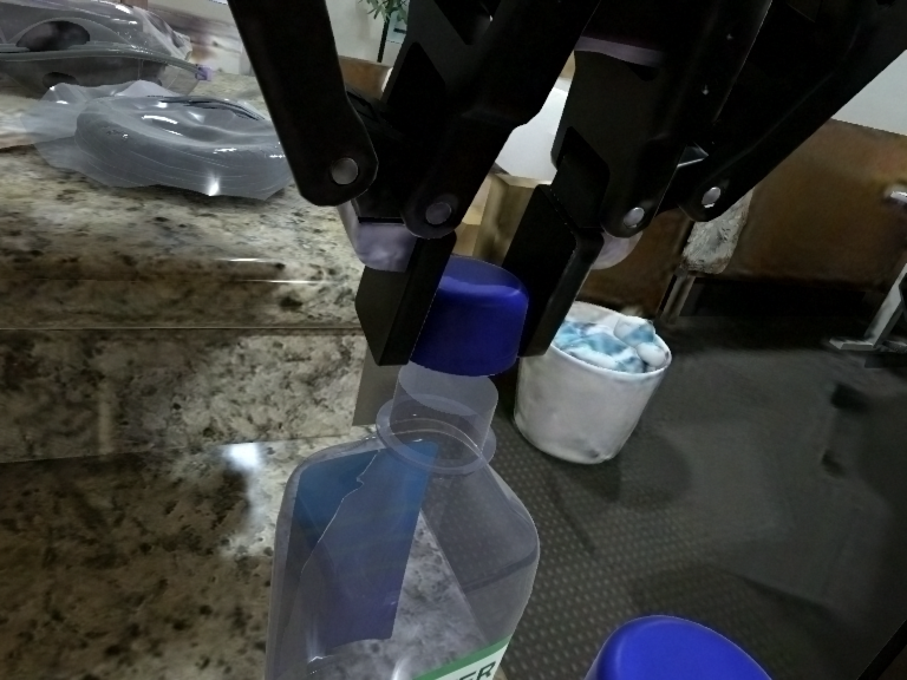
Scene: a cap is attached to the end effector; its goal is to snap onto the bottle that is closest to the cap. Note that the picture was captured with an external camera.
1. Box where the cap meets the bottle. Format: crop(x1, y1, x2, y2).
crop(280, 210, 520, 450)
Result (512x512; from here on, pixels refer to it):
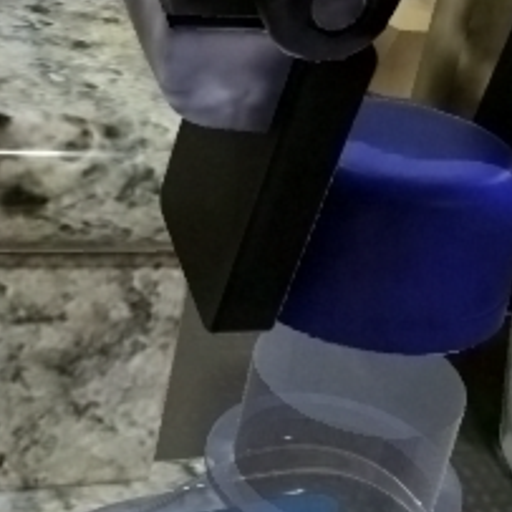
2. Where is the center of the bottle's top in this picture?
x=361, y=372
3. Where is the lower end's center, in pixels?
x=370, y=289
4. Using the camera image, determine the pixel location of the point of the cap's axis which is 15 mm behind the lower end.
x=394, y=167
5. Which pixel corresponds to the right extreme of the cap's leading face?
x=504, y=317
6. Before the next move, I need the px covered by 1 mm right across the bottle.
8.5
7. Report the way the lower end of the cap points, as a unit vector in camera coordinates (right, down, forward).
[-0.17, 0.88, 0.43]
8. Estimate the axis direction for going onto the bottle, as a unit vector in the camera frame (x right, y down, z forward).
[-0.23, 0.85, 0.47]
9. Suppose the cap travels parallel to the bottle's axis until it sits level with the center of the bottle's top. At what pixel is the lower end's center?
x=347, y=375
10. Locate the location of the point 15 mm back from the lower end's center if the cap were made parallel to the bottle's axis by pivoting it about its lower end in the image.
x=401, y=170
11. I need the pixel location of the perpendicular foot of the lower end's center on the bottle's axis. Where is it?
x=384, y=286
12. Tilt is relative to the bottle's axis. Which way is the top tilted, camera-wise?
Away from the camera.
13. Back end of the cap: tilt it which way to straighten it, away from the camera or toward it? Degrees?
Toward the camera, 2°
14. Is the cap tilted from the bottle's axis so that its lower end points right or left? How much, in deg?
right, 3°
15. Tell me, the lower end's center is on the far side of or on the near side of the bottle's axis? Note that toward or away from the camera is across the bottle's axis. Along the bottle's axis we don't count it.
near side
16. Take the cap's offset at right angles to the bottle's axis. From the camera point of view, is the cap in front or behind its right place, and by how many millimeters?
In front, 1.5 mm
